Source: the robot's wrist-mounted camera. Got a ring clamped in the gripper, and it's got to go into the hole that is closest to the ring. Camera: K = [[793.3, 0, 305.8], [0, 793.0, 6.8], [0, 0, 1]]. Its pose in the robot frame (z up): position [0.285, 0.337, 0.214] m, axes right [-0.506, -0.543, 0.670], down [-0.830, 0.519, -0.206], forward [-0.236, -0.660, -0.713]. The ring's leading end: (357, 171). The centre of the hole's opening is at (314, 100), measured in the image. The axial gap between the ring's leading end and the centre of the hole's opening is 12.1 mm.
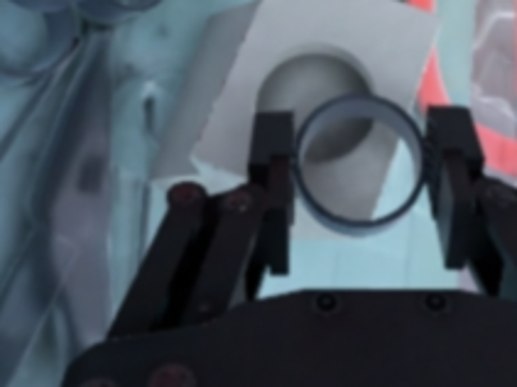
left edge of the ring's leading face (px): (294, 171)
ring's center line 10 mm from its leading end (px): (359, 162)
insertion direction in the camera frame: [0.01, 0.39, 0.92]
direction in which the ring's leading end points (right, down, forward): [0.02, 0.39, 0.92]
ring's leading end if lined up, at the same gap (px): (314, 87)
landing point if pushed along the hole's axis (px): (355, 181)
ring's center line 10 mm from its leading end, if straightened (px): (359, 162)
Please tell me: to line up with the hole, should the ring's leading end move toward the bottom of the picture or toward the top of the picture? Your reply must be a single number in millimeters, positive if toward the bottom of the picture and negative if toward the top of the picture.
-21
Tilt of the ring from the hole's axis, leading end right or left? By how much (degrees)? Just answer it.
0°
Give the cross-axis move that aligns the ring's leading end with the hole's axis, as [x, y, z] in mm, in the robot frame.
[18.9, -9.8, -8.5]
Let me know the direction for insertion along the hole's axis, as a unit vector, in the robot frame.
[-0.54, -0.42, -0.73]
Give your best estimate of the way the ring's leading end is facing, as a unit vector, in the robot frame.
[-0.55, -0.41, -0.72]
